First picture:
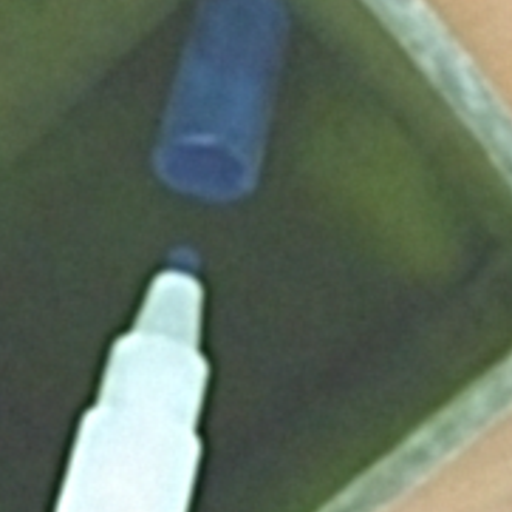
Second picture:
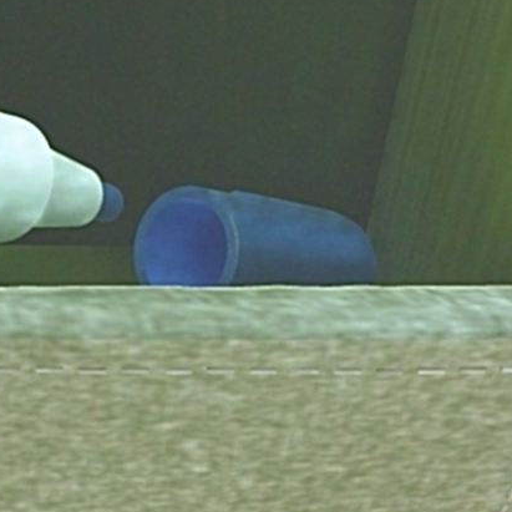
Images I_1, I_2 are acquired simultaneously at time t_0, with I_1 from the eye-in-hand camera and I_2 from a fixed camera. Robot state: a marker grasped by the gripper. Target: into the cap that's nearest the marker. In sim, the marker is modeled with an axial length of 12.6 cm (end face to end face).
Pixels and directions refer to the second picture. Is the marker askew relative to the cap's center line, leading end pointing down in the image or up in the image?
Down

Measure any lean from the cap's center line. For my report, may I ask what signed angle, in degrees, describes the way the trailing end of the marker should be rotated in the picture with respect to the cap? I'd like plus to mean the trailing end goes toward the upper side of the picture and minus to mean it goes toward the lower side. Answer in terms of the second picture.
-2°

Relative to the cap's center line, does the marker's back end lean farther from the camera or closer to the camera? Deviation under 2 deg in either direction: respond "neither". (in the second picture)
Closer

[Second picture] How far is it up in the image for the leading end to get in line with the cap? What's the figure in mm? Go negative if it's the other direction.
-4.0

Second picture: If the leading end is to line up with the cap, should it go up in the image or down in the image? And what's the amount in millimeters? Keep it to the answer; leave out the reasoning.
Down, 4.0 mm

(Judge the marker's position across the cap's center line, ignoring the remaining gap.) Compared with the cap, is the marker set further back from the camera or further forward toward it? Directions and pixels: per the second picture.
Further forward

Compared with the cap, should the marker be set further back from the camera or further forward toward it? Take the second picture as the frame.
Further back
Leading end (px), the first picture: (185, 253)
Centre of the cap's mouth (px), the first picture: (204, 169)
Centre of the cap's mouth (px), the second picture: (184, 250)
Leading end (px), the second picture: (112, 204)
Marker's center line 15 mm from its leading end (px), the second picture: (22, 184)
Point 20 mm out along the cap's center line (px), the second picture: (74, 237)
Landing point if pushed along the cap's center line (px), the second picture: (213, 219)
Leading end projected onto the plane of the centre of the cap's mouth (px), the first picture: (212, 148)

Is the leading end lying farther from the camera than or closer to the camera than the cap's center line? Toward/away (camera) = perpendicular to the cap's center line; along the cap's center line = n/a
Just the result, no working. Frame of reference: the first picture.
Closer
